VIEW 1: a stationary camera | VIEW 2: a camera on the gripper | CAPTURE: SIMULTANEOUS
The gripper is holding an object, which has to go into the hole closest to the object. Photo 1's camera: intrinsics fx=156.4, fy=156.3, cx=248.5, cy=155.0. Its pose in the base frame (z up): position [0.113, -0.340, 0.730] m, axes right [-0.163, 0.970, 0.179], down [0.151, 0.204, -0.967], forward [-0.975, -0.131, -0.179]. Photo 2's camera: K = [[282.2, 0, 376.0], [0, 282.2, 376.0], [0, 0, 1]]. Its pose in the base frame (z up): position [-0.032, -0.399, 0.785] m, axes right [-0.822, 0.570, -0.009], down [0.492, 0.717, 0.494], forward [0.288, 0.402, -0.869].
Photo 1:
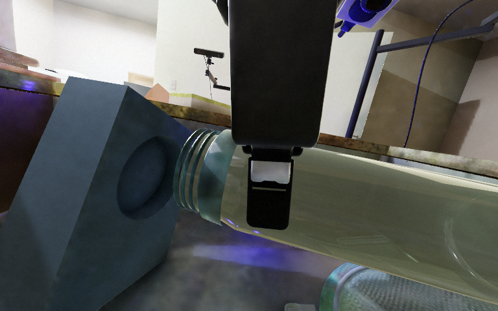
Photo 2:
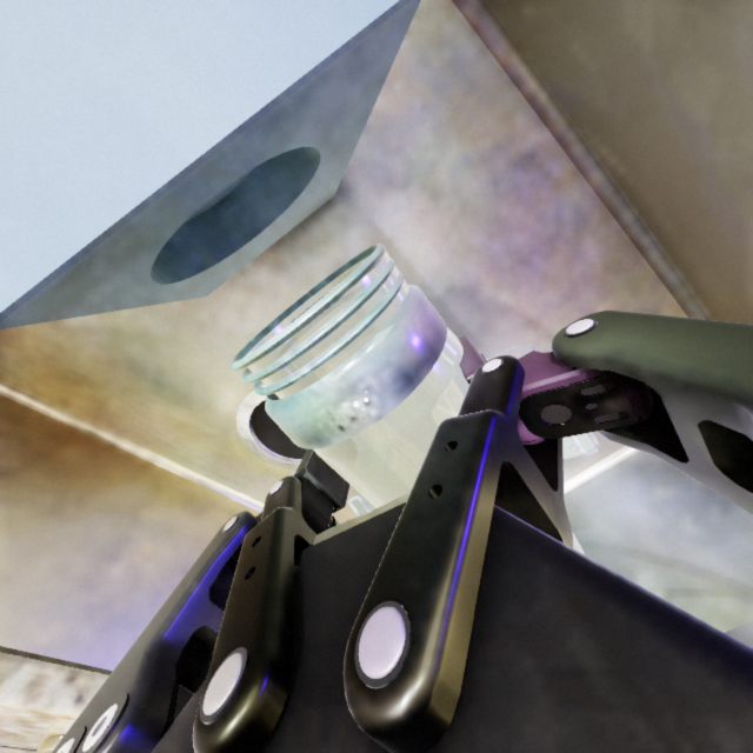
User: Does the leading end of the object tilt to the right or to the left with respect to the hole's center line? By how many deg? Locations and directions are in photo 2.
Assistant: 0°

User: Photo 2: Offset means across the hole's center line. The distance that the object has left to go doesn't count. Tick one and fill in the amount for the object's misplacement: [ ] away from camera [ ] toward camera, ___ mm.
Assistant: Toward camera, 14 mm

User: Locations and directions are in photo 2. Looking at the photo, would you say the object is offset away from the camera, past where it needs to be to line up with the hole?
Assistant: No

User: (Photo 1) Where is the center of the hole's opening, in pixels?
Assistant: (157, 176)

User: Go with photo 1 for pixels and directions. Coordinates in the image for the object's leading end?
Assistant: (197, 167)

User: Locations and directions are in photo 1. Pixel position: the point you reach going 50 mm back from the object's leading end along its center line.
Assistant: (260, 182)

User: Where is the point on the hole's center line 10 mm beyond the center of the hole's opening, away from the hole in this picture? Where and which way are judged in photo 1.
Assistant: (169, 179)

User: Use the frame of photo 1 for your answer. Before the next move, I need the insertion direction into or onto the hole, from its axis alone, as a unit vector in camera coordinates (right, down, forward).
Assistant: [-0.97, -0.20, 0.13]

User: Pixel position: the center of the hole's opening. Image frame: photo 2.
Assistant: (242, 222)

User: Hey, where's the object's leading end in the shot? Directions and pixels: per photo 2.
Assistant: (303, 301)

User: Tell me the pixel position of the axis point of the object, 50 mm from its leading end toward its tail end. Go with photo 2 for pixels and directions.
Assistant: (388, 403)

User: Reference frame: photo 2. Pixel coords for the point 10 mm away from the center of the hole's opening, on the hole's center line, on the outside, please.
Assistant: (264, 249)

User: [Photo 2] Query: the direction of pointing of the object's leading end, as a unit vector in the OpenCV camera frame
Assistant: [-0.57, -0.71, -0.41]

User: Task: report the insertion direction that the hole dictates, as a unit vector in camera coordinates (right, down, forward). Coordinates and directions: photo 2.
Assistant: [-0.57, -0.72, -0.40]

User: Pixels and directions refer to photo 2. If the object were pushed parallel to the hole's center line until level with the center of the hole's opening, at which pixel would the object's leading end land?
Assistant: (232, 213)

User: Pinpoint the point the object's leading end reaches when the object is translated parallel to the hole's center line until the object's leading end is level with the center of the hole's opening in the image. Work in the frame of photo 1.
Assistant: (162, 159)
